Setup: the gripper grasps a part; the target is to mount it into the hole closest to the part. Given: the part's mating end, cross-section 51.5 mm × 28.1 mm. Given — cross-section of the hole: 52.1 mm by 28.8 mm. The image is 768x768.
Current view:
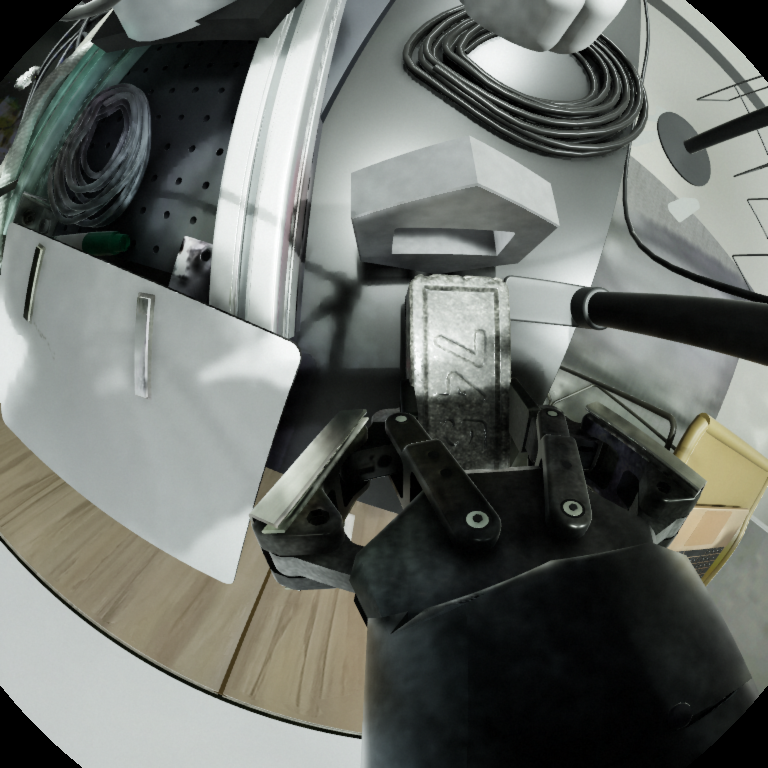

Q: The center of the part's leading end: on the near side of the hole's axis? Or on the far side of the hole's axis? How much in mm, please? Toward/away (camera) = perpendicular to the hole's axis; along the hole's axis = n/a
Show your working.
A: Leading end at (454, 280), hole at (451, 242)
Gap along the axis ≈ 8.3 mm
Pushed straight in, it lands at (453, 265)
Its miss has a component of 23.0 px to the far side
Scale that way ≈ 0.73 px/mm
Offset = 23.0 / 0.73 = 31.5 mm
=> Far side, 31.5 mm
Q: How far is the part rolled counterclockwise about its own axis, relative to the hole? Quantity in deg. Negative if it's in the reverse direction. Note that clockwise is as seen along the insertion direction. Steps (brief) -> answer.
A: Across its leading end, its midline runs from (412, 279) to (493, 281)
Matched to the hole, that would run from (412, 279) to (493, 281)
So it's rolled about 0°
=> 0
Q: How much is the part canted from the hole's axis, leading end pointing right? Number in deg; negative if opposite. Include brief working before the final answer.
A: Leading end at (454, 280)
50 mm back along its center line: (457, 375)
If it were straight, that would be at (458, 375)
The difference has a component of 1.4 px left
At about 1.95 px/mm, that's 1.4 / 1.95 = 0.7 mm
Its back end leans asin(0.7 / 50) = 1° that way, so its leading end points right
=> 1
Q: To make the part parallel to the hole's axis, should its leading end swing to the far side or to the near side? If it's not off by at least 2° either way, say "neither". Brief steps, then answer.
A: If it were straight, the part would be seen about 73° from end-on
It's seen about 74° from end-on
Its back end leans 74 - 73 = 1° to the far side, so its leading end points to the near side
=> neither
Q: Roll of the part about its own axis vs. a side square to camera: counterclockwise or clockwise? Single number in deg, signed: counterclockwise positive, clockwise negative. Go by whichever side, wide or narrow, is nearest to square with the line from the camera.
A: -12
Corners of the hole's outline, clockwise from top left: (392, 227), (517, 232), (497, 255), (391, 254)
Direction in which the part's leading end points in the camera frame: [-0.02, -1.00, -0.02]
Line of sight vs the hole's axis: 67°
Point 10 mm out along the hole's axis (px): (452, 263)
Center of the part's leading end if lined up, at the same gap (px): (452, 259)
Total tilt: 1°
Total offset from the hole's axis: 31.7 mm
